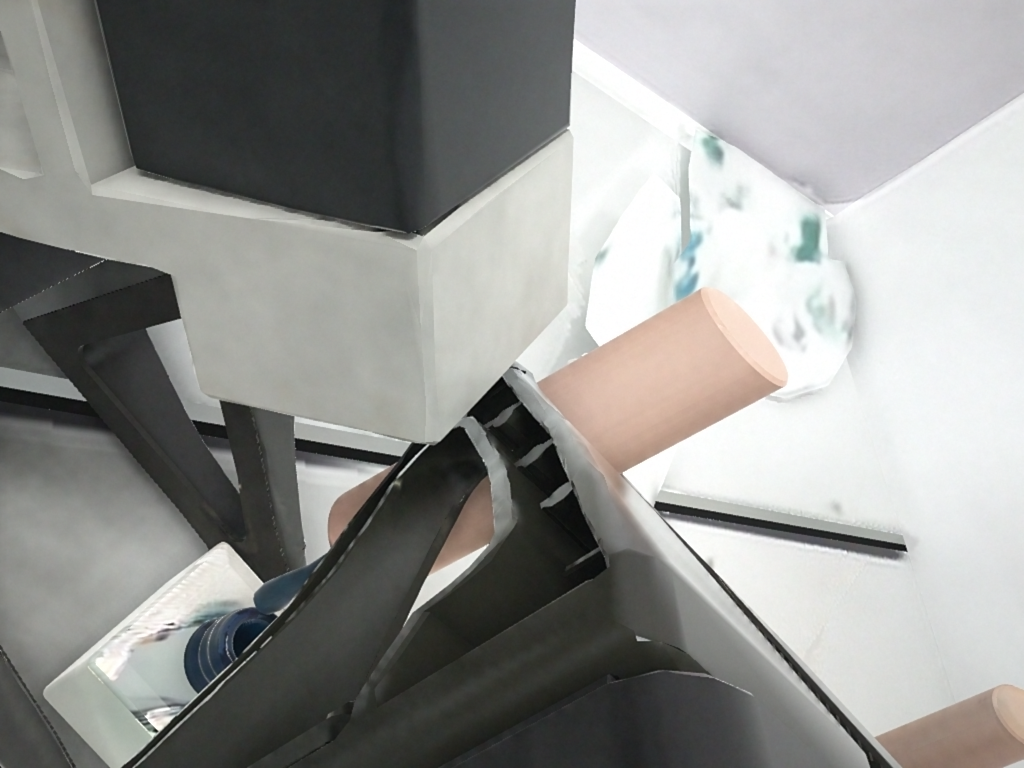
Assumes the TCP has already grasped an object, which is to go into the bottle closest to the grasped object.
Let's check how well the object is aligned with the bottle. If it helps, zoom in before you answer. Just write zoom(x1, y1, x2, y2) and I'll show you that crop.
zoom(170, 480, 390, 700)
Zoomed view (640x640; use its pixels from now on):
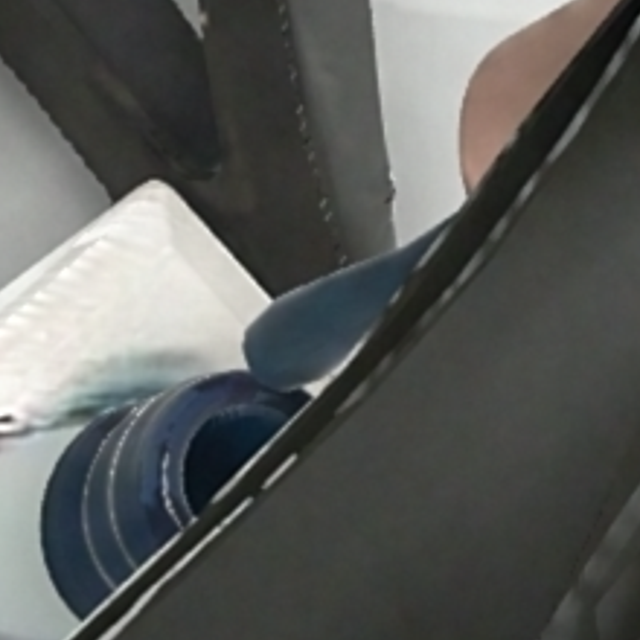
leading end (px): [265, 357]
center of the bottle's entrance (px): [257, 473]
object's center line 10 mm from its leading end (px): [385, 291]
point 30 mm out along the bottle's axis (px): [540, 325]
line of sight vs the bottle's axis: 26.5°
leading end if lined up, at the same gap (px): [283, 459]
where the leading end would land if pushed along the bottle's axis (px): [239, 373]
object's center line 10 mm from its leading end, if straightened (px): [350, 307]
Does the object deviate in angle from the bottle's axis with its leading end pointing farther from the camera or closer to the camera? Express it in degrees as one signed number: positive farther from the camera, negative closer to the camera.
-13.0
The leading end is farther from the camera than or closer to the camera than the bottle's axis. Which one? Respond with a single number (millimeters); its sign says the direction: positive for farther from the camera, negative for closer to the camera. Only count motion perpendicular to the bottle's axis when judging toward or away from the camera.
1.6
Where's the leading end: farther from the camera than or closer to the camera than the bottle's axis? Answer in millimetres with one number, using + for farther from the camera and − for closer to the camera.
1.6
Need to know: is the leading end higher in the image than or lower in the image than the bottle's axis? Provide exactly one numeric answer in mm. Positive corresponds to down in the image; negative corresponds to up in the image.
-5.1
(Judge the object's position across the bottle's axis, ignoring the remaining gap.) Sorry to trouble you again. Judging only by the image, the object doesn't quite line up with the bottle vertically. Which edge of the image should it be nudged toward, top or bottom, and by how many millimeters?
Bottom, 5.1 mm
